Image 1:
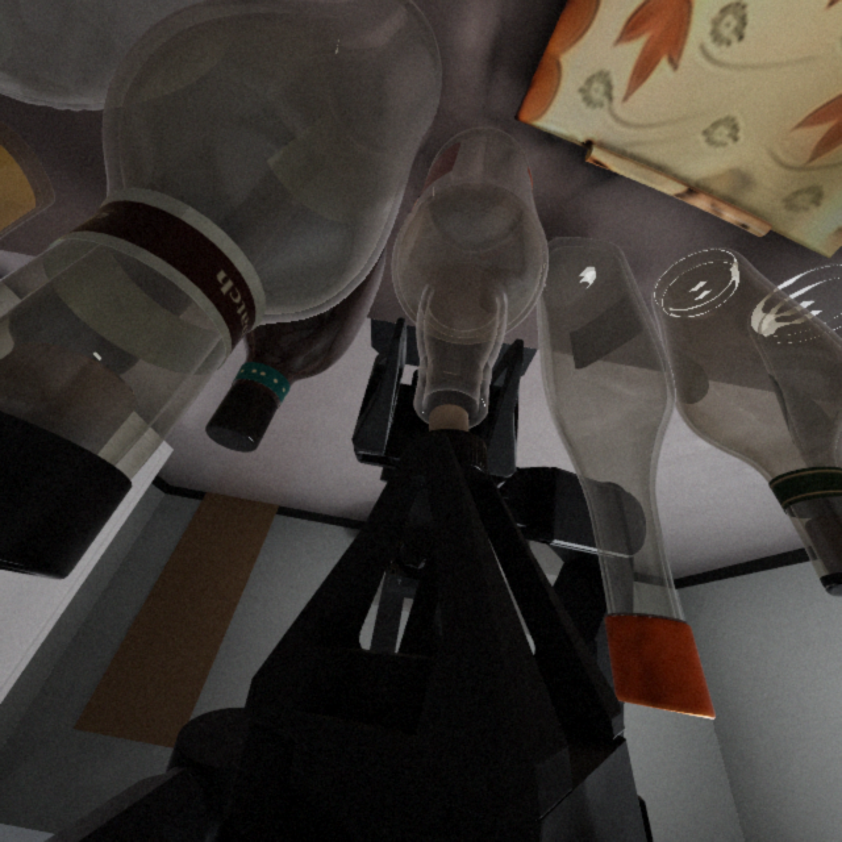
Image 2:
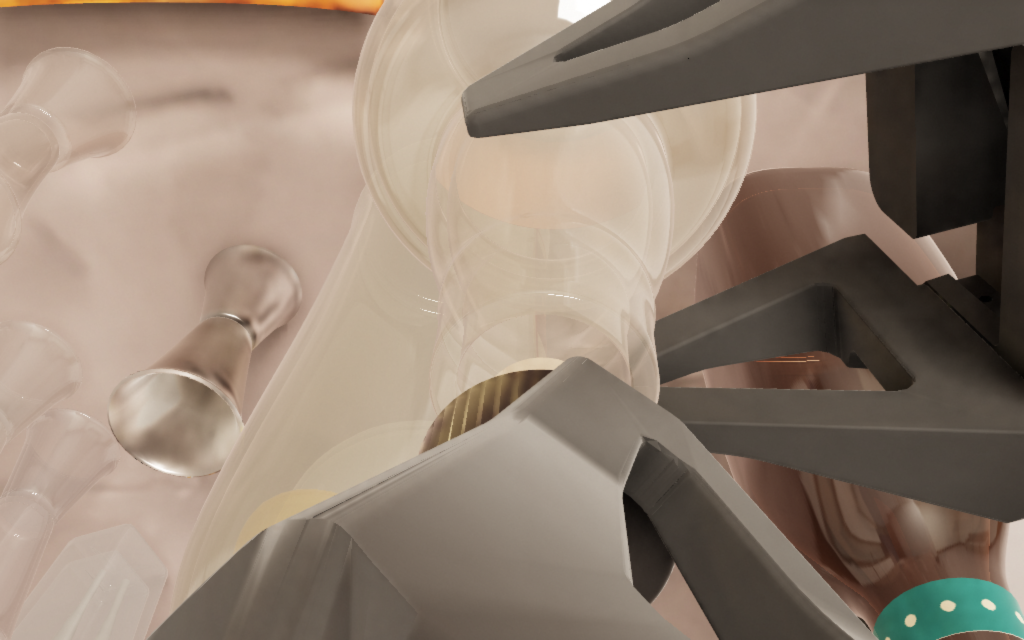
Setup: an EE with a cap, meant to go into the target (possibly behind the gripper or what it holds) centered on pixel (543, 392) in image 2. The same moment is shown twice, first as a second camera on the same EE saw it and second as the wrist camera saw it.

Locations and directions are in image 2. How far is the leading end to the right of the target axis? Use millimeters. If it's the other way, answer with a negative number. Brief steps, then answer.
Leading end at (542, 407), target at (543, 392)
Gap along the axis ≈ 2.9 mm
Pushed straight in, it lands at (542, 393)
Its miss has a component of 0.4 px left
Scale that way ≈ 7.73 px/mm
Offset = 0.4 / 7.73 = 0.1 mm
Final answer: -0.1
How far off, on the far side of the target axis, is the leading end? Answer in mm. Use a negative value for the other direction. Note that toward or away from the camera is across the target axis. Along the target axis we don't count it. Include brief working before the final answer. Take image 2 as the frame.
Image 2: leading end at (542, 407), target at (543, 392)
Image 1: leading end at (448, 414), target at (450, 409)
Let g be the gap along the axis, d the offset away from image 2's camera, and s the offset to the right in image 2
s ≈ -0.1 mm
In image 2 it looks 1.9 mm out along the axis: 0.59 g + 0.81 d = 1.9
In image 1 it looks 2.2 mm out along the axis: 0.79 g - 0.2 d + 0.58 s = 2.2
Solving: g = 2.9 mm, d = 0.2 mm
Final answer: 0.2
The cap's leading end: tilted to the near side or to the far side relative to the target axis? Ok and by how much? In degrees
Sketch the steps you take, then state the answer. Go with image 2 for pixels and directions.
Leading end at (542, 407)
10 mm back along its center line: (541, 451)
If it were straight, that would be at (540, 458)
The difference has a component of 6.7 px to the near side
At about 6.6 px/mm, that's 6.7 / 6.6 = 1.0 mm
Its back end leans asin(1.0 / 10) = 6° that way, so its leading end points to the far side
Final answer: 6° to the far side
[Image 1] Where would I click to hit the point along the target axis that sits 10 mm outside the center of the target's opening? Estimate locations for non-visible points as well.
(447, 429)
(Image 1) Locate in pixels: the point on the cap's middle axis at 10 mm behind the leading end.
(448, 436)
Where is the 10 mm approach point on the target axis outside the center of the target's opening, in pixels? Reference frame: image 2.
(541, 441)
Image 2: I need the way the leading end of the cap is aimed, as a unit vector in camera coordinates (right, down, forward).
[0.04, -0.44, 0.90]
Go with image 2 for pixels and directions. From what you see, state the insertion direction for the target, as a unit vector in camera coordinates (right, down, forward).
[0.05, -0.52, 0.85]
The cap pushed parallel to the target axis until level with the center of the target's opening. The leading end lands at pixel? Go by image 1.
(449, 409)
